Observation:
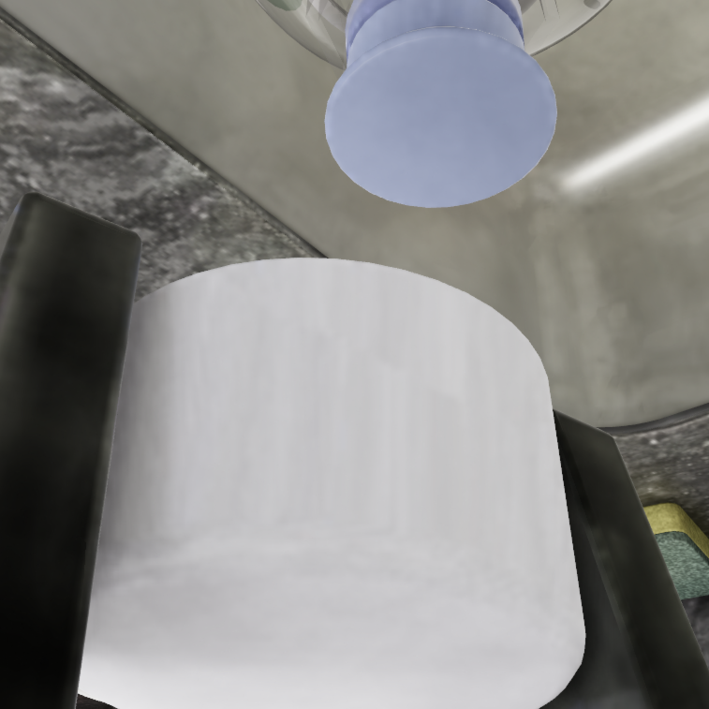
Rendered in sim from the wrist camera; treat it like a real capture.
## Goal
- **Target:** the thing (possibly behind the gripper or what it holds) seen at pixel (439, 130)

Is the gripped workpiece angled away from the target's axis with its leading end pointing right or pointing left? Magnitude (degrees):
left, 1 degree
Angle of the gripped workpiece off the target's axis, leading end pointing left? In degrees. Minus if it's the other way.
+1
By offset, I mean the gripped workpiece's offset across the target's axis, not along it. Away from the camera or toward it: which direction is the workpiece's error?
Away from the camera.
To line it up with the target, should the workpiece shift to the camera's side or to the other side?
the camera's side
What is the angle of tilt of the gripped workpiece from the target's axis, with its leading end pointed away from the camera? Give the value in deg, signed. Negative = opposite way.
+1
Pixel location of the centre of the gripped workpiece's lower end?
(315, 407)
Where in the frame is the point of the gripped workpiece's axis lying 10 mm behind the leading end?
(310, 543)
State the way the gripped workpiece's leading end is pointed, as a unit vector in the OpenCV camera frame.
[0.04, -0.73, 0.69]
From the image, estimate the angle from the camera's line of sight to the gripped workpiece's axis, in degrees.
57 degrees
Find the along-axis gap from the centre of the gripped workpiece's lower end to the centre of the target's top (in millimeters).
28.3 mm
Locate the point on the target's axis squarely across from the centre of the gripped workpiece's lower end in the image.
(458, 402)
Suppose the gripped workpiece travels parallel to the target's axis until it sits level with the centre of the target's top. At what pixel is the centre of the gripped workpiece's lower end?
(330, 138)
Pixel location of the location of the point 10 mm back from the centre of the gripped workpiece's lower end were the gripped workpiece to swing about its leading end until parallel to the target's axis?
(308, 545)
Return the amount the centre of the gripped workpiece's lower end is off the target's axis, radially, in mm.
9.9 mm
